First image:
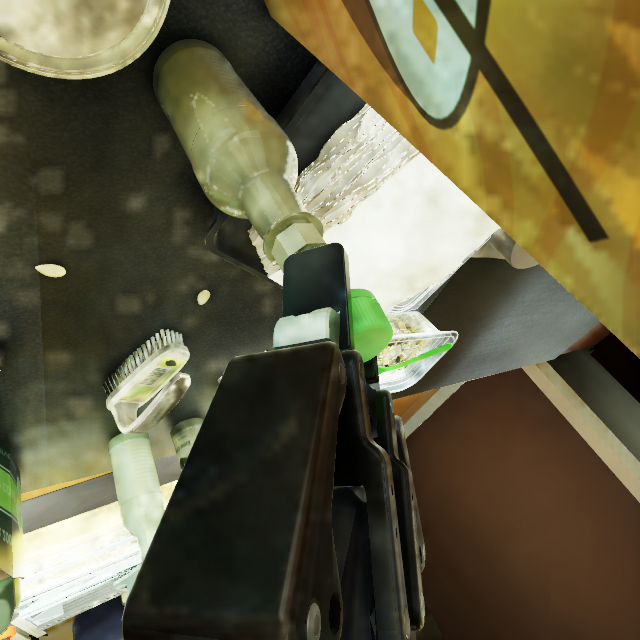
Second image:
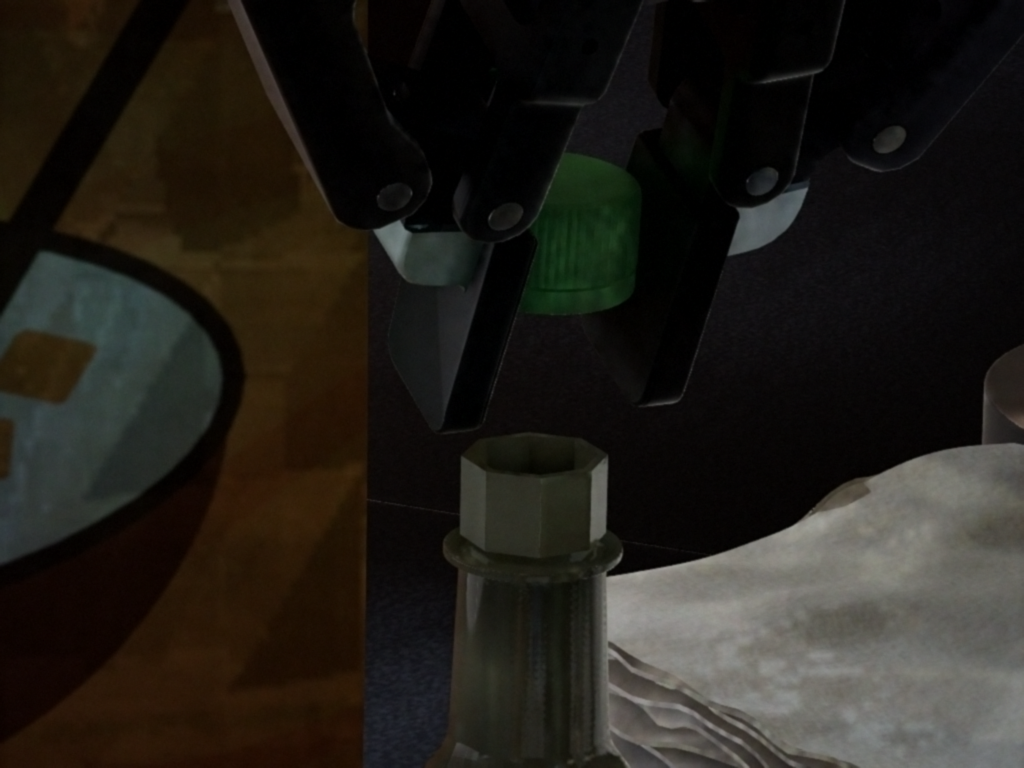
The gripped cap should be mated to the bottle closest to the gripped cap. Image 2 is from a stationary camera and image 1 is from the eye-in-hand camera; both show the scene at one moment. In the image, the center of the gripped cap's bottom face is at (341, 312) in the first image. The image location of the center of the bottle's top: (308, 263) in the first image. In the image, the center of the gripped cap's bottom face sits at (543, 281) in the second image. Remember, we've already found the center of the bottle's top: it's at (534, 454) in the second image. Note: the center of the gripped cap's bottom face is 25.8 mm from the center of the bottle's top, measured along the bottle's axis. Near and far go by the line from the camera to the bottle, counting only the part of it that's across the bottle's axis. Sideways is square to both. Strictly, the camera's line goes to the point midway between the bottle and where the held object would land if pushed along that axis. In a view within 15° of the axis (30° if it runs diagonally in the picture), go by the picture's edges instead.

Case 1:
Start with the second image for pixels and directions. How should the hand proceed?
Tilt the gripped cap's back end 2.6° to the left and 5.1° further from the camera, pivoting on its leading end. Then guide it straight on.
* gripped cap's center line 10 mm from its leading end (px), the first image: (352, 335)
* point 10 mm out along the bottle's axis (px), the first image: (320, 281)
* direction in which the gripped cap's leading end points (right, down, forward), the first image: [-0.35, -0.78, 0.51]
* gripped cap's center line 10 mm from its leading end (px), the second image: (547, 215)
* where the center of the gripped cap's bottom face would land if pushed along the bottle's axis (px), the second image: (539, 453)
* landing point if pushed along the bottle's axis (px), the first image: (310, 264)

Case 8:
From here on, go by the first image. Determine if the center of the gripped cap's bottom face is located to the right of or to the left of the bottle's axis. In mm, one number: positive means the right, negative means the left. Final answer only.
0.3

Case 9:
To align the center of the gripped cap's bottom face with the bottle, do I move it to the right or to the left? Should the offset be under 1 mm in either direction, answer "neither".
neither
